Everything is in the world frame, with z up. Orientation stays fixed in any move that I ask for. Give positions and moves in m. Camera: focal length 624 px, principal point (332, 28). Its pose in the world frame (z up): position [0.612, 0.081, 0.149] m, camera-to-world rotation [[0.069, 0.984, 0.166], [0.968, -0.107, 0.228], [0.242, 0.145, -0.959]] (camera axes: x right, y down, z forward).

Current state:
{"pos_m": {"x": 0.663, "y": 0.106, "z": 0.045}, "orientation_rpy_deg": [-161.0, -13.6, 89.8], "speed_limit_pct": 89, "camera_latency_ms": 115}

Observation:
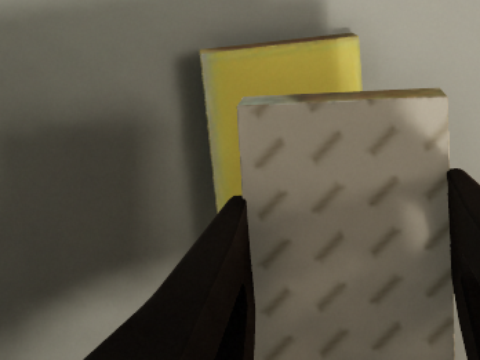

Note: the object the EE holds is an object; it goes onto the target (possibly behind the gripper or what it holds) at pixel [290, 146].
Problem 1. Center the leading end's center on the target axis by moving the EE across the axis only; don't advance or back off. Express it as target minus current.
{"x": -0.003, "y": -0.004, "z": 0.000}

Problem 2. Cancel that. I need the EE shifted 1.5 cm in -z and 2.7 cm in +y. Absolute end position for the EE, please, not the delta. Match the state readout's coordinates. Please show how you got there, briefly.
Now at {"x": 0.663, "y": 0.106, "z": 0.045}
Move by {"x": 0.000, "y": 0.027, "z": -0.015}
x: 0.663 + 0.000 = 0.663
y: 0.106 + 0.027 = 0.133
z: 0.045 - 0.015 = 0.030
Final answer: {"x": 0.663, "y": 0.133, "z": 0.030}
